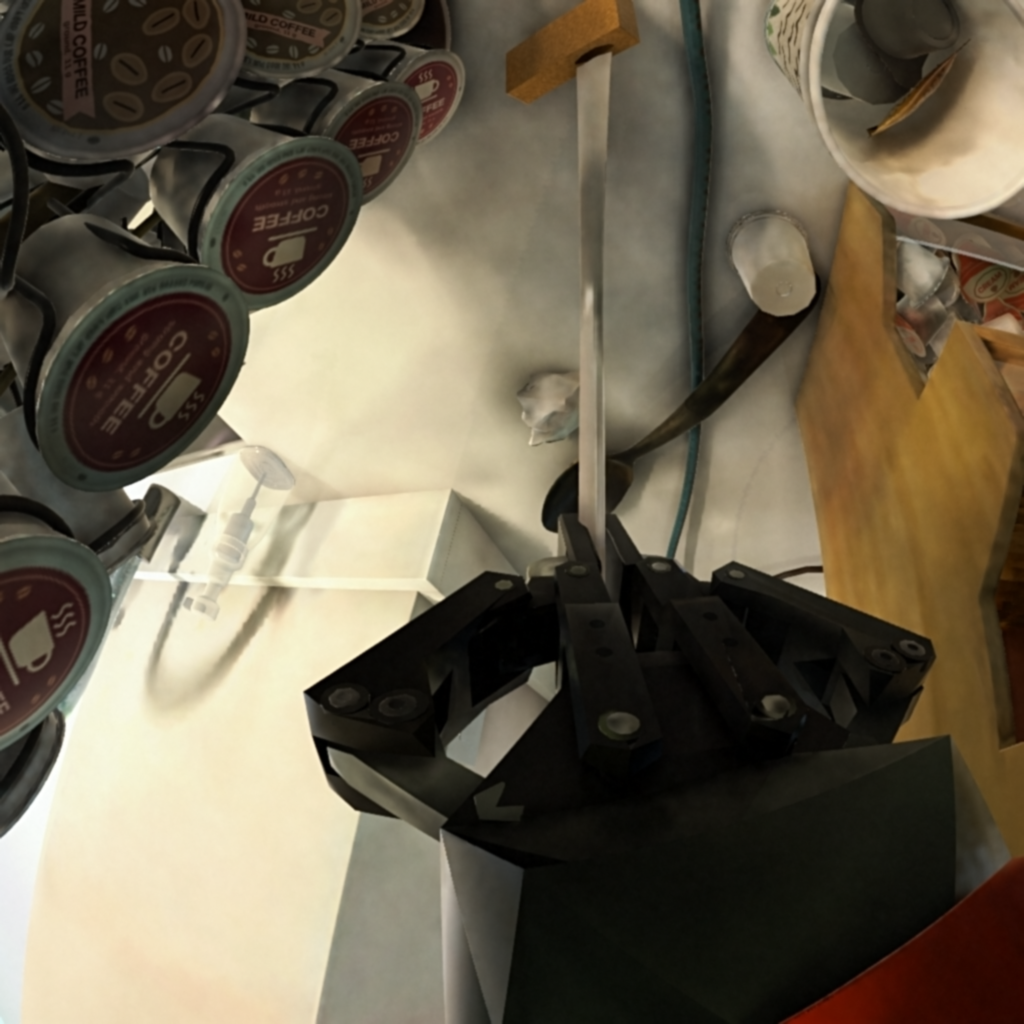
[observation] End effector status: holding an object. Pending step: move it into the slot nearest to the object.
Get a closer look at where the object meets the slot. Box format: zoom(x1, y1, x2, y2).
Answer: zoom(520, 0, 710, 190)
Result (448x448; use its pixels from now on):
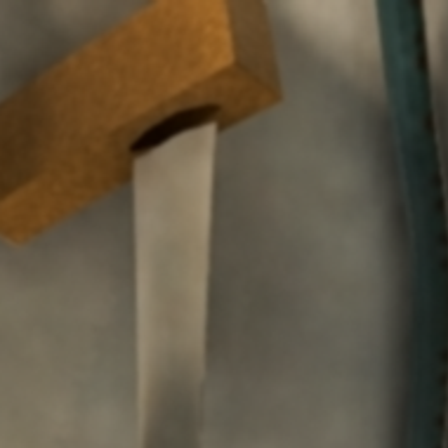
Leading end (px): [172, 139]
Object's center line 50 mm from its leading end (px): [189, 387]
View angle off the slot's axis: 45.5°
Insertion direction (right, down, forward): [0.00, -1.00, -0.08]
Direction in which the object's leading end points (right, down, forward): [0.01, -1.00, -0.09]
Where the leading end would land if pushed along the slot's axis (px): [171, 133]
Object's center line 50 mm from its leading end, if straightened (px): [193, 387]
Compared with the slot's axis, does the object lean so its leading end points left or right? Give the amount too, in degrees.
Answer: Right, 0.6°
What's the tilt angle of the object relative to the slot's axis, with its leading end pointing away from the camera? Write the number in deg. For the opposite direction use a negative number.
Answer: -0.1
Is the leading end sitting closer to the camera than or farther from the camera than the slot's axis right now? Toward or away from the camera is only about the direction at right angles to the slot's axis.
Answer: Farther
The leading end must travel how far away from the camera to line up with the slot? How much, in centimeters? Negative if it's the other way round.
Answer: -0.16
